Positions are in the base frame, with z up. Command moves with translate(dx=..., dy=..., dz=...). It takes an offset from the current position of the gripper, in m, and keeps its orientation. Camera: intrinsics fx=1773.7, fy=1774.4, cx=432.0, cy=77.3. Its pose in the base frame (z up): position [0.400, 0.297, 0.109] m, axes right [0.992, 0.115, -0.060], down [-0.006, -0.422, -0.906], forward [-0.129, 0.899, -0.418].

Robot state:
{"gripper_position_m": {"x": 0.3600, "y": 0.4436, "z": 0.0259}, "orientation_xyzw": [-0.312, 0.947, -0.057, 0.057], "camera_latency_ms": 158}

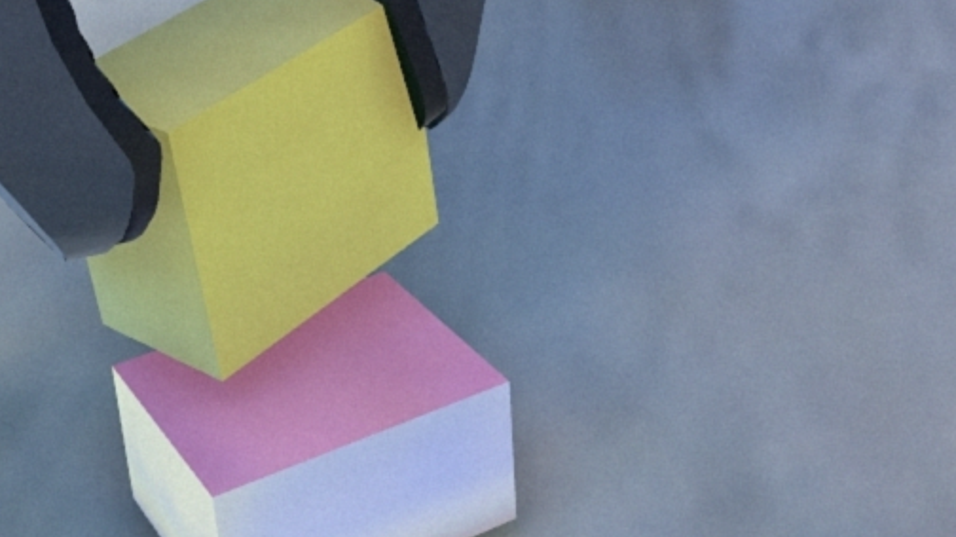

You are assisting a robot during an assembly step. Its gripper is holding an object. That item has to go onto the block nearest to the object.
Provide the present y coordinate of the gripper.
0.4436 m

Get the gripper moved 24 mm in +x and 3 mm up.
translate(dx=0.0240, dy=0.0000, dz=0.0030)
